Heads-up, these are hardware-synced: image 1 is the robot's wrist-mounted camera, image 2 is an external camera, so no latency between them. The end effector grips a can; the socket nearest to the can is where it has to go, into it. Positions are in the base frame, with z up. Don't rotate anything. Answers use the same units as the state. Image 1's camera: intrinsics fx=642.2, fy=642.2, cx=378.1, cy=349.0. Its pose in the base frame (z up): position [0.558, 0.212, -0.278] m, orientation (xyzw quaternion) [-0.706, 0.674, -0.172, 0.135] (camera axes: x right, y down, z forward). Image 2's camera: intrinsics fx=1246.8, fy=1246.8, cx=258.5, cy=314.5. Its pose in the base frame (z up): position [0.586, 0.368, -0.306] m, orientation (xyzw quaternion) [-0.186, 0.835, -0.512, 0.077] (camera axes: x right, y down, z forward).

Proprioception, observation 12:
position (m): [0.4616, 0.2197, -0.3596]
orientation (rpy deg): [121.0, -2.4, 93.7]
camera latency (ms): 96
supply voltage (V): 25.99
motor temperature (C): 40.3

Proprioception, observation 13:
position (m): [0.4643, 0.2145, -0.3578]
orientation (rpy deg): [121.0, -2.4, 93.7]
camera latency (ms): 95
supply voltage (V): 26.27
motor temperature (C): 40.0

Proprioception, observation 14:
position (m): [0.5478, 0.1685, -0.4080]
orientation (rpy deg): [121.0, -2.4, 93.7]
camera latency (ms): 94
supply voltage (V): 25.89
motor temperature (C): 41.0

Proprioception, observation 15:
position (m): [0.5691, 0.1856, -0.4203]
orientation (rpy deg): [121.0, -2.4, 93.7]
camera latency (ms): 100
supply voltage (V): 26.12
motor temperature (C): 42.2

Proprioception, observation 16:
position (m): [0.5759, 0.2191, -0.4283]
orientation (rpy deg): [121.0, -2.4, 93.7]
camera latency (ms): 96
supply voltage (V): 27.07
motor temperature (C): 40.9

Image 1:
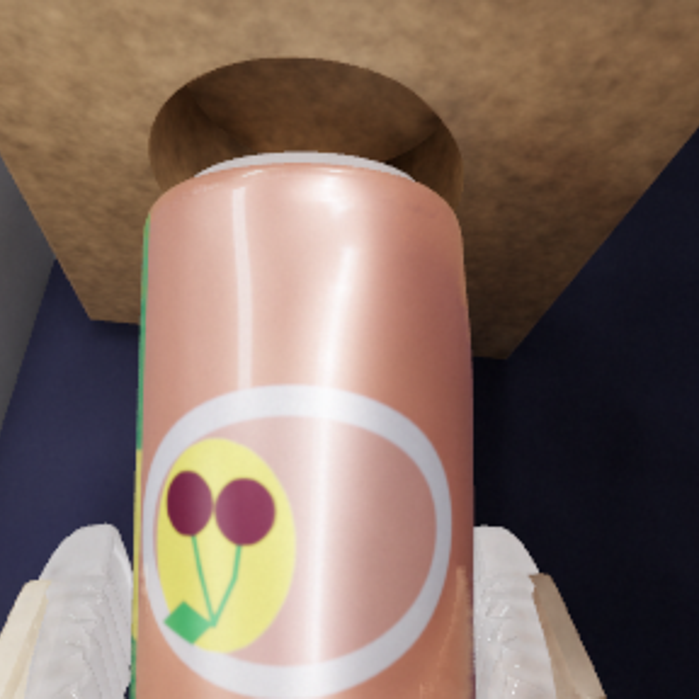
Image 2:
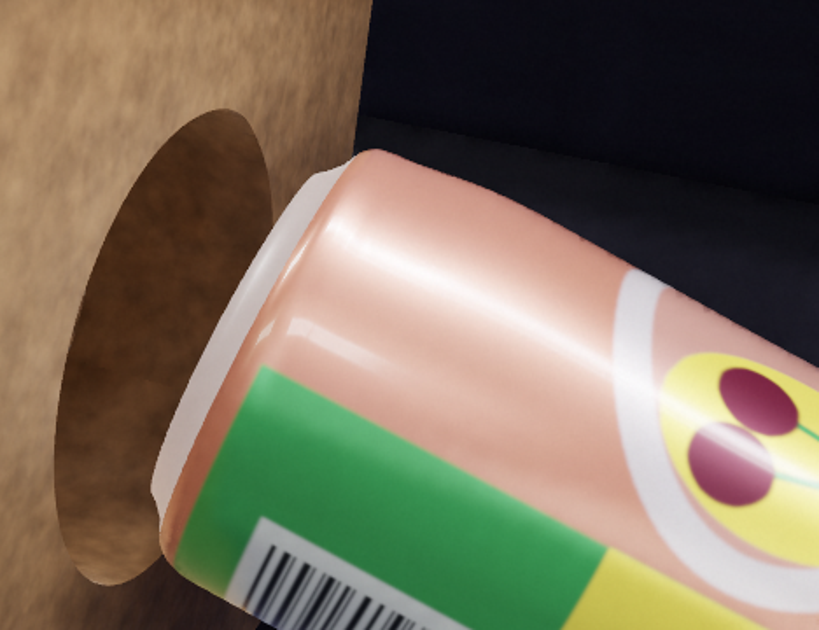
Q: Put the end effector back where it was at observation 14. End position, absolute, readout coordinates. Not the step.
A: [0.5478, 0.1685, -0.4080]
